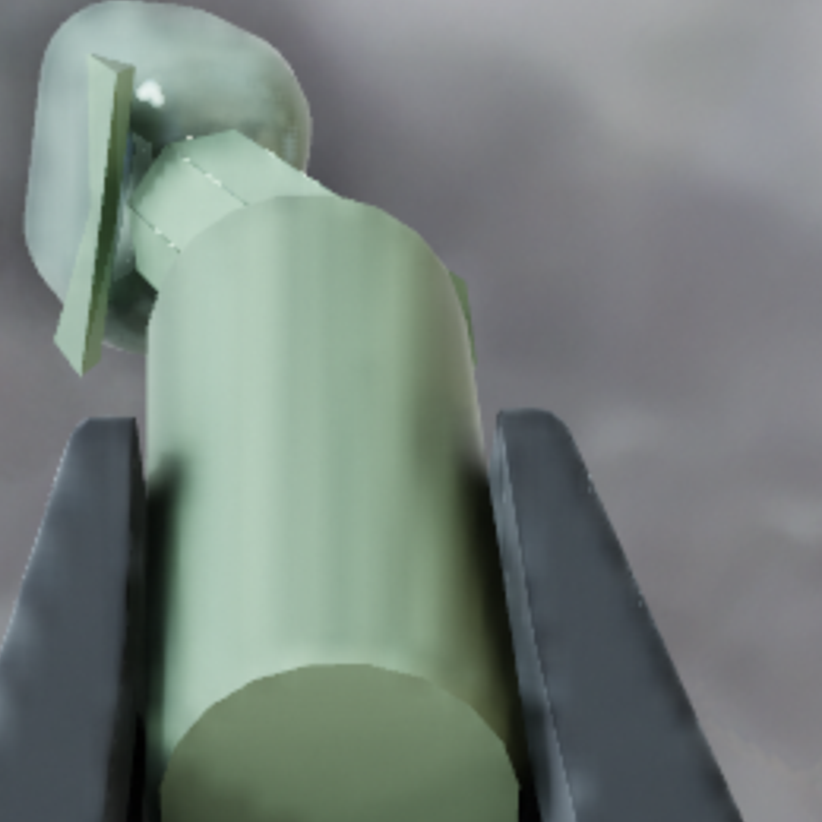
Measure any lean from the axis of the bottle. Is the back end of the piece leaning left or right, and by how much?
Left, 14°

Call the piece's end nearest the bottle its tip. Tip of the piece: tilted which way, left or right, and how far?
14° to the right

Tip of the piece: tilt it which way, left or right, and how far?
14° to the left

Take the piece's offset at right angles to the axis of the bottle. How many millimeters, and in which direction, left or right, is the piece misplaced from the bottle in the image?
7.1 mm, left

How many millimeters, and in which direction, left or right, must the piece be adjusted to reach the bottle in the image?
7.1 mm, right

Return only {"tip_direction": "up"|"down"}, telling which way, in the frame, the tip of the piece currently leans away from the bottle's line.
{"tip_direction": "up"}

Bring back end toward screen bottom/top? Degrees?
Toward screen top, 14°

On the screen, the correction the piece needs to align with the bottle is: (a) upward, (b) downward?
(b) downward

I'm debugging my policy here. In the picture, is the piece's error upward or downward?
Upward

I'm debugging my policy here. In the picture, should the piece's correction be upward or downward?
Downward
